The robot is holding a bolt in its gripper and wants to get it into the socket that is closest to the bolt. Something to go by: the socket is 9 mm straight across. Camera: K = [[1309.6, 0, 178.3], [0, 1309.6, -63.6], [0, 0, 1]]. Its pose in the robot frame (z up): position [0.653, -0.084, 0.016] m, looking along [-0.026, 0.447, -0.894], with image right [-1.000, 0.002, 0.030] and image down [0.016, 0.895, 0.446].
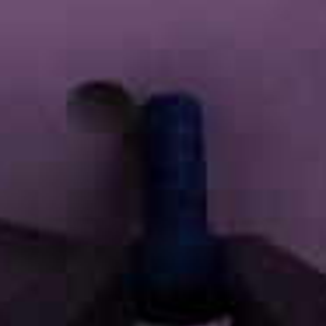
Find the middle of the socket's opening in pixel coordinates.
(99, 109)
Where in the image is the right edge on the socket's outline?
(132, 108)
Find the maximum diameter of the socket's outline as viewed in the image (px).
65
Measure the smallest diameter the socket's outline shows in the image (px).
55
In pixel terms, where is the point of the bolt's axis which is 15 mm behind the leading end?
(177, 210)
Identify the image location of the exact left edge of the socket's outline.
(66, 109)
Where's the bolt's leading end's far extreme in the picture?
(170, 123)
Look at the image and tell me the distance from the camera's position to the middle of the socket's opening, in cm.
18.2 cm
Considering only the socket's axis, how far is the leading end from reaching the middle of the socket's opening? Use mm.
3 mm
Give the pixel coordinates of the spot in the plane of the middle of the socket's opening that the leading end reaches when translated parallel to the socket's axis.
(171, 94)
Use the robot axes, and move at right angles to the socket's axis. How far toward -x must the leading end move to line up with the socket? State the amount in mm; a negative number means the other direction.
-10
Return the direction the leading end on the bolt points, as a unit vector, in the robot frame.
[0.03, -0.44, -0.90]
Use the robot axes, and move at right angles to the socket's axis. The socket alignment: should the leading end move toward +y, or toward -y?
+y
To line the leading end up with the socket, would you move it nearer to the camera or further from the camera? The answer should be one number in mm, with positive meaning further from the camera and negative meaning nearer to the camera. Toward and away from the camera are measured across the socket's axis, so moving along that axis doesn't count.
2
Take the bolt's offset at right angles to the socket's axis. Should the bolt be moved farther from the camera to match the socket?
Yes
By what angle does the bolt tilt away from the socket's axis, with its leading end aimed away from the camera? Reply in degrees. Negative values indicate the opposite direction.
-26
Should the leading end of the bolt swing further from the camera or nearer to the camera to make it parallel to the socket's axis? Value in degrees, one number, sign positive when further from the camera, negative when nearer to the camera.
26
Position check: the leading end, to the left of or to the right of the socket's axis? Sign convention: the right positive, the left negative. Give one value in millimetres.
10
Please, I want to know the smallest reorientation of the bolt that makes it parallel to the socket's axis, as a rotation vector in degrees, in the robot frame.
[26, 2, 0]
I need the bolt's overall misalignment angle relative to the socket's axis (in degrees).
26
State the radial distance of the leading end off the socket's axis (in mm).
10
